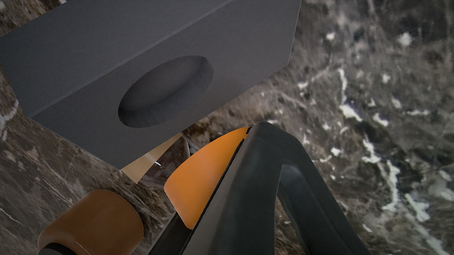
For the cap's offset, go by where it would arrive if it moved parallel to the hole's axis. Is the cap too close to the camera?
Yes.

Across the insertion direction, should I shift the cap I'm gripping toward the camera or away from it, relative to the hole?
I should shift it away from the camera.
